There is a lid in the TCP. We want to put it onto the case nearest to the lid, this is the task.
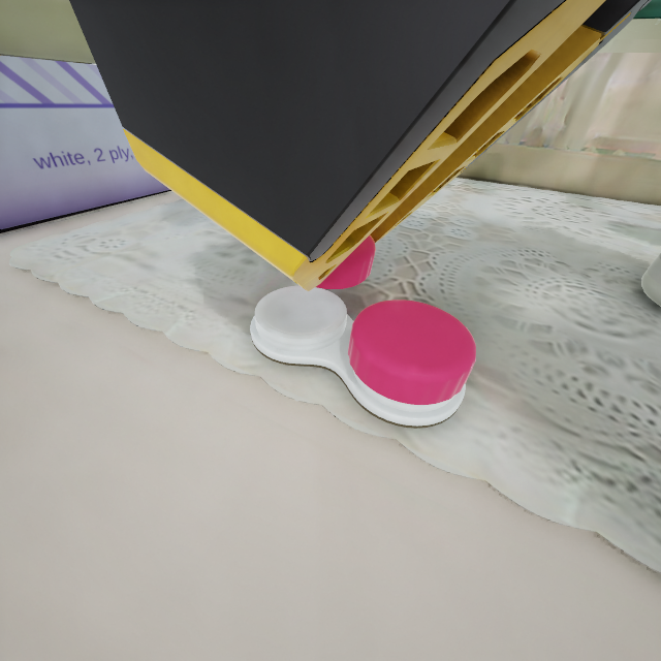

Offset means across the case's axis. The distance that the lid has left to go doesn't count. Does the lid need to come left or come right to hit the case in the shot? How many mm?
Left, 7 mm
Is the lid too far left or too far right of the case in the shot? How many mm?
Right, 7 mm
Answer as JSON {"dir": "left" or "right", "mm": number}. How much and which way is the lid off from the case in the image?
{"dir": "right", "mm": 7}
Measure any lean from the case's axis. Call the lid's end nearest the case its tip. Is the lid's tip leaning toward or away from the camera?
It's leaning away from the camera.
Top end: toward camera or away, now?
toward
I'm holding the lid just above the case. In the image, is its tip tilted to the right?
No
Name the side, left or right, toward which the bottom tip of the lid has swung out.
left
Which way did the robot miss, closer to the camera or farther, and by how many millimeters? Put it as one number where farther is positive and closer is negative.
+12 mm
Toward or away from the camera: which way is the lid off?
Away from the camera
